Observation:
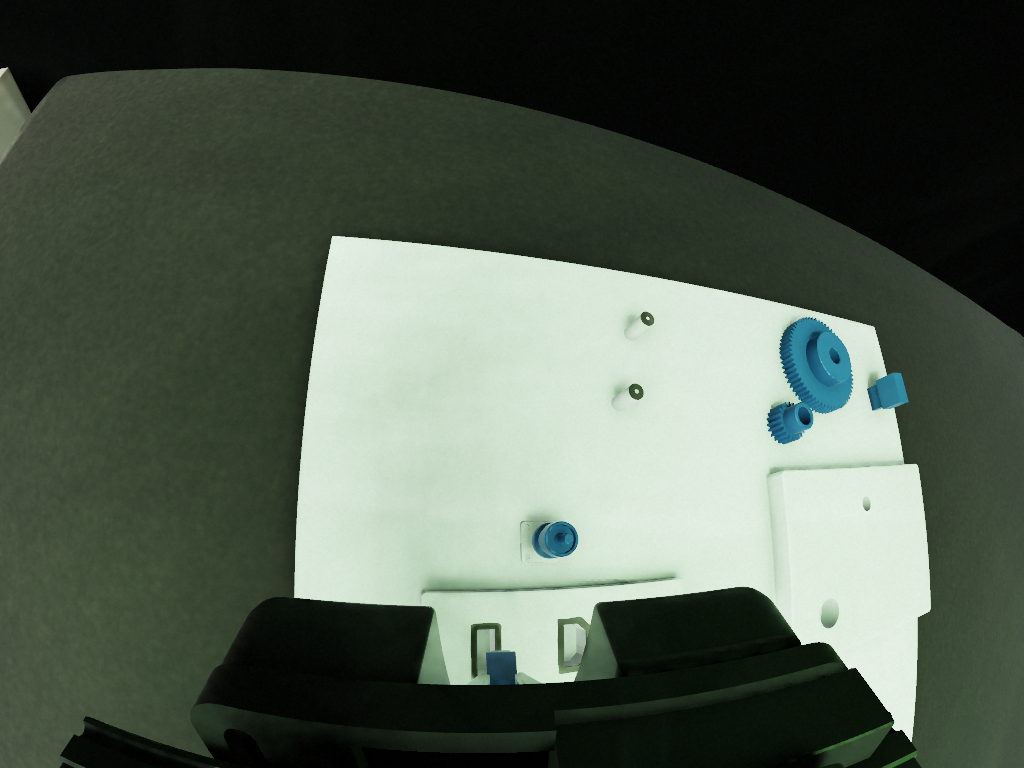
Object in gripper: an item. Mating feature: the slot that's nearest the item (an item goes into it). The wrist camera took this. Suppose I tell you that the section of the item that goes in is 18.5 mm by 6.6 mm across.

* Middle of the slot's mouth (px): (486, 652)
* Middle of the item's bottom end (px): (501, 675)
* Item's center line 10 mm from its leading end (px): (501, 682)
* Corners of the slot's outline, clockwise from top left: (476, 629), (495, 629), (496, 675), (477, 676)
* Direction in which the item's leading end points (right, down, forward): [-0.04, 0.33, 0.94]
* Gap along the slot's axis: 24.1 mm
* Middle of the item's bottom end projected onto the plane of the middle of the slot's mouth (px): (486, 662)
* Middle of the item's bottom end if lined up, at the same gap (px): (500, 665)

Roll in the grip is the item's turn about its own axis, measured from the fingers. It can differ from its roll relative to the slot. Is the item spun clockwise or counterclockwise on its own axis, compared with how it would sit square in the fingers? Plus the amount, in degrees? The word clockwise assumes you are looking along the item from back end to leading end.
Counterclockwise, 1°

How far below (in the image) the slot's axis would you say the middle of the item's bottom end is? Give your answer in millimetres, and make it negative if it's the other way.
3.9

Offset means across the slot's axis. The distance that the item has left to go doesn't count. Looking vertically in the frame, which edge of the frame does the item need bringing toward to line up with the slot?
The top edge

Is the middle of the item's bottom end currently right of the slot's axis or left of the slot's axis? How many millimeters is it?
0.0 mm

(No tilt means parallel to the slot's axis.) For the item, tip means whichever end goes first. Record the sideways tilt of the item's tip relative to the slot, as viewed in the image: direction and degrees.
Right, 12°

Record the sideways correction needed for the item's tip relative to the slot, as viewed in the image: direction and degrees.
Left, 12°
